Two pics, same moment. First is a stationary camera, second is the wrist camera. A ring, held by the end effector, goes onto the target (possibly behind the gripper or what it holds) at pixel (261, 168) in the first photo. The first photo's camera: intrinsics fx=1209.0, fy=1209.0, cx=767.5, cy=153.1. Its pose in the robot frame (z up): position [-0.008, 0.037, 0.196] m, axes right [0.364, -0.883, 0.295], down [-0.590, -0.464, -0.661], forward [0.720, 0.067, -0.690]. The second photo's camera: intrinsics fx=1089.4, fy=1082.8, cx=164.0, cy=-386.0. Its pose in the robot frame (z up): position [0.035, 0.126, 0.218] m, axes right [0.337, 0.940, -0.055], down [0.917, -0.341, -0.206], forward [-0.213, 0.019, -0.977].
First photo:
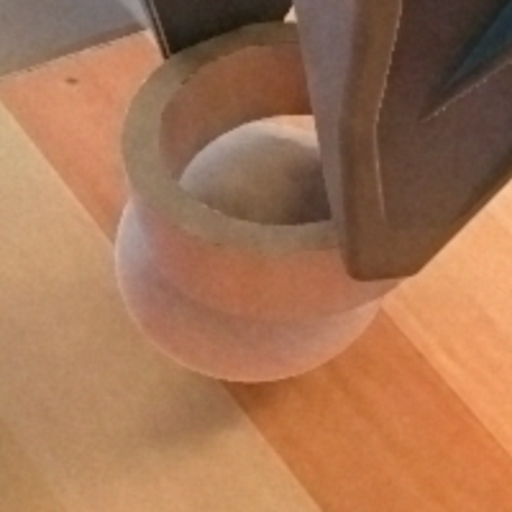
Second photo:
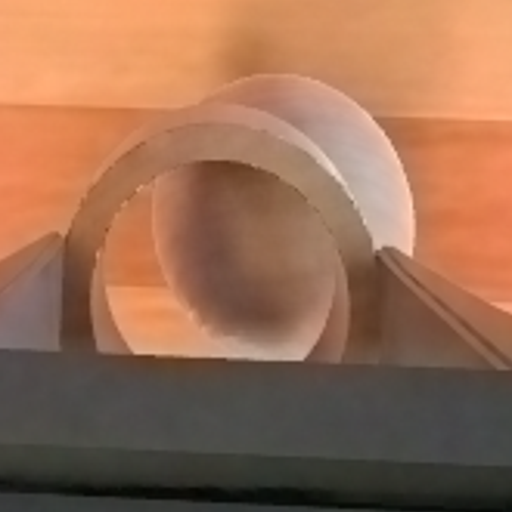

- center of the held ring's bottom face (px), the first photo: [297, 198]
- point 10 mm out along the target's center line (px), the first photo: [261, 122]
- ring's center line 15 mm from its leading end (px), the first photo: [293, 130]
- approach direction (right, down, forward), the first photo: [-0.29, 0.66, 0.69]
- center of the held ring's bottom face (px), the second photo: [218, 263]
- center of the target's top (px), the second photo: [288, 259]
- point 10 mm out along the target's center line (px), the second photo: [292, 288]
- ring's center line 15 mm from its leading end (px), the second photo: [219, 299]
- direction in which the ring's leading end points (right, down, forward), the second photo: [0.04, 0.27, 0.96]
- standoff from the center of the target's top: 3.1 mm
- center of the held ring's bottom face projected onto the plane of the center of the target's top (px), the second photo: [218, 255]
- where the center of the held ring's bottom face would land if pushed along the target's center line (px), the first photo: [297, 212]

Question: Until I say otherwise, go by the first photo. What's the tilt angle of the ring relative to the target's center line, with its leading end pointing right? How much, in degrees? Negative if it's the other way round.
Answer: 4

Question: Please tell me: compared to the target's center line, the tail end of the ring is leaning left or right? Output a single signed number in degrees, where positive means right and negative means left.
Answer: -4

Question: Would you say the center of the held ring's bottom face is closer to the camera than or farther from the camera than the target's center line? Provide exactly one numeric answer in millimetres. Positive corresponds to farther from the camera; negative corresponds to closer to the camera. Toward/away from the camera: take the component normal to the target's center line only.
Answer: -8.3

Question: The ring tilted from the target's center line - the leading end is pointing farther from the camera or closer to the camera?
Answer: farther

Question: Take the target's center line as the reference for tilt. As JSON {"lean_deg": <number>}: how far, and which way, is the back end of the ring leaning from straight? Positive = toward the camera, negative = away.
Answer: {"lean_deg": 2}
